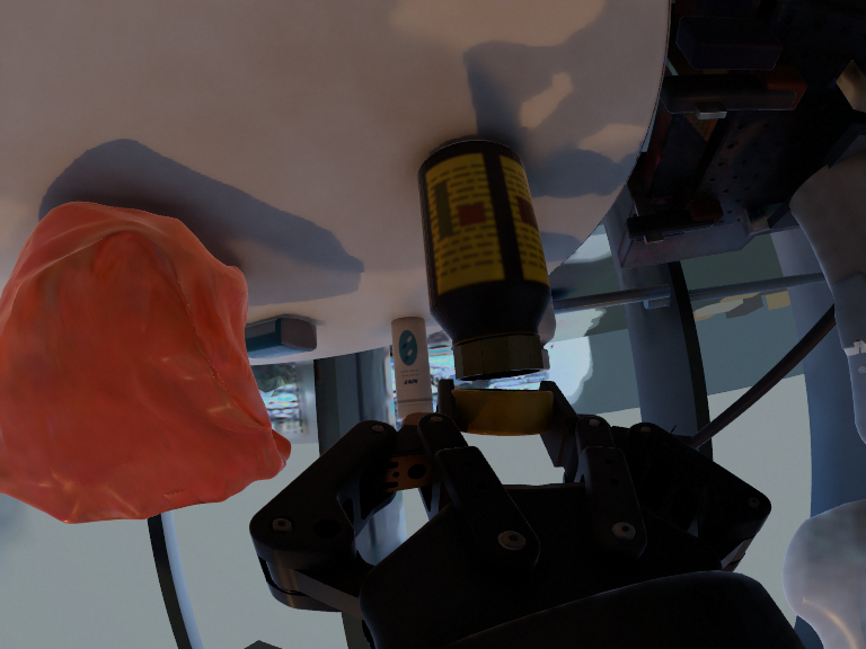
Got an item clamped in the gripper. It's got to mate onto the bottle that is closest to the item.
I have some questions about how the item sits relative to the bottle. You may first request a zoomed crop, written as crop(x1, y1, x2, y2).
crop(420, 310, 580, 470)
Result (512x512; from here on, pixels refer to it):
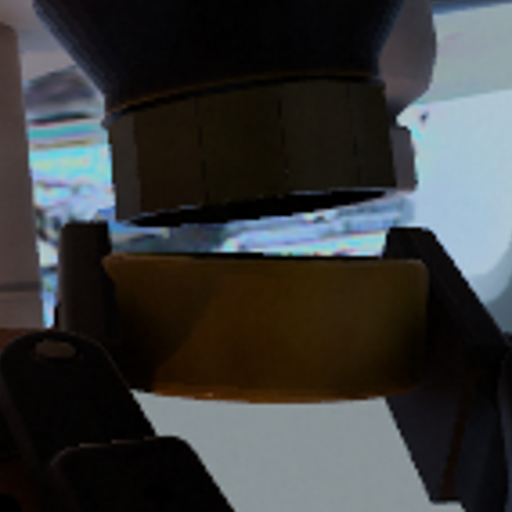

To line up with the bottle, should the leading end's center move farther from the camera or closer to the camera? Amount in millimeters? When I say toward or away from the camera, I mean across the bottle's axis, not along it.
Can't tell exactly from this view: probably between 12 mm closer and 13 mm farther. A closer look or another angle would help.

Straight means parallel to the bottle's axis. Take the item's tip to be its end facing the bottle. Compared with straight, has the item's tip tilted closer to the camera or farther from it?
Closer to the camera.

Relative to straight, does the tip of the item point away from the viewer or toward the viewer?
toward
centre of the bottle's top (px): (258, 211)
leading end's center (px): (263, 254)
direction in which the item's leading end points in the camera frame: [0.05, -0.99, 0.14]
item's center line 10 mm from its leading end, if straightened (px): (272, 332)
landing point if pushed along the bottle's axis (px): (258, 211)
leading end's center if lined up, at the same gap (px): (263, 254)
